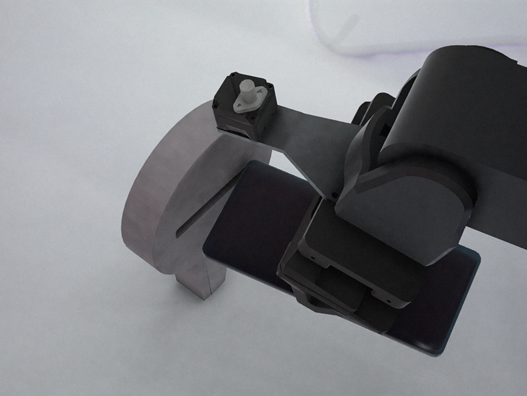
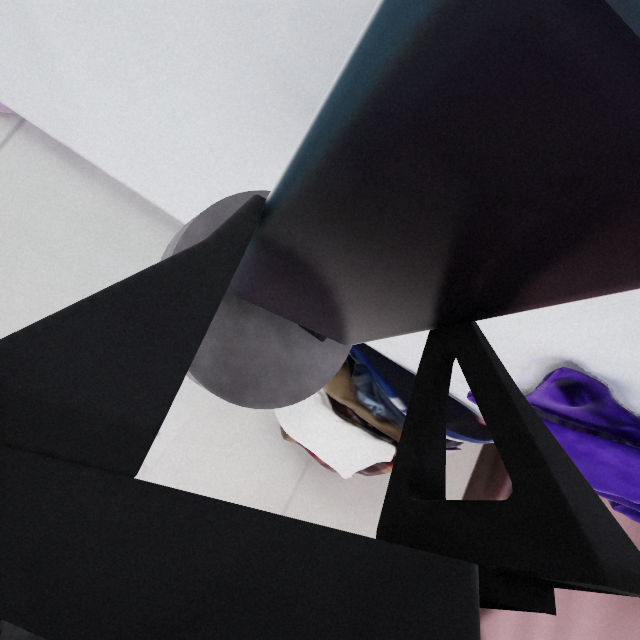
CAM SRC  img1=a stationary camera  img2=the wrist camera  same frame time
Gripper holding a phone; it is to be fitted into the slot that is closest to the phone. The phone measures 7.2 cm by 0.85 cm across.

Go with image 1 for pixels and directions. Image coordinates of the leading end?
[225, 205]
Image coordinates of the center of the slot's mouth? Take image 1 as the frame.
[215, 198]
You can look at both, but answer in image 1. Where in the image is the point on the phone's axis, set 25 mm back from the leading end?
[262, 221]
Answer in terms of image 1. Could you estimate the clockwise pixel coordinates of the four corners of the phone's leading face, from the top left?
[249, 158], [249, 164], [200, 253], [200, 248]
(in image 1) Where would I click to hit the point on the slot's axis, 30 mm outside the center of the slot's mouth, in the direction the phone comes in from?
[252, 224]
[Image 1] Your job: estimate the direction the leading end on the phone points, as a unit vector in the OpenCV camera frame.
[-0.91, -0.38, 0.18]
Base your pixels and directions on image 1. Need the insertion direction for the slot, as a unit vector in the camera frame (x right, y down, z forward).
[-0.77, -0.53, 0.35]
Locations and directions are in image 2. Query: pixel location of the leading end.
[288, 312]
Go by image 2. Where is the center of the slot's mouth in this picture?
[279, 301]
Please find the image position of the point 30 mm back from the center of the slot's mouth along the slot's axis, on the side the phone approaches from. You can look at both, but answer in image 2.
[311, 299]
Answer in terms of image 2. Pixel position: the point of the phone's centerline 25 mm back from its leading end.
[307, 302]
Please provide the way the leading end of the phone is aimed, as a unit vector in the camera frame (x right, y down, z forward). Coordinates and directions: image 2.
[-0.40, 0.16, 0.91]
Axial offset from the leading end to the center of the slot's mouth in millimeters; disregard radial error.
10 mm
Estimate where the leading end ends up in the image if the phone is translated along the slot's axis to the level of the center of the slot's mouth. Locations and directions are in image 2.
[279, 312]
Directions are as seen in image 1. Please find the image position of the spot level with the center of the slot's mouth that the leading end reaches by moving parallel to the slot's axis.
[212, 196]
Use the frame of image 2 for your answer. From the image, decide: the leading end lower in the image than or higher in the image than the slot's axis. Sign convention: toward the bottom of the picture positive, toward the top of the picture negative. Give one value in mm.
6
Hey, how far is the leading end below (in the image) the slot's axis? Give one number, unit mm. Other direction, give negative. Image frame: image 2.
6
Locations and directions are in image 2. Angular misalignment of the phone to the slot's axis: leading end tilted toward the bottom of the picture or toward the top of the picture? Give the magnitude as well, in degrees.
10.7° down
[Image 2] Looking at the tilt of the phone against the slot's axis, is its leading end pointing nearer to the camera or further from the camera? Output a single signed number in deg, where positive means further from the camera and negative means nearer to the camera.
11.1
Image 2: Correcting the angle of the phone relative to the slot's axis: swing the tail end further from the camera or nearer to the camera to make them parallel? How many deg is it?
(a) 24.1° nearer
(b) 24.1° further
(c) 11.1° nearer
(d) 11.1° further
d
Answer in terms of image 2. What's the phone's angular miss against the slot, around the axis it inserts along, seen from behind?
7.0 degrees counterclockwise
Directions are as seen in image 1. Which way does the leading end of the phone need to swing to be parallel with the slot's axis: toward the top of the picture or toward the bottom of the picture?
Up
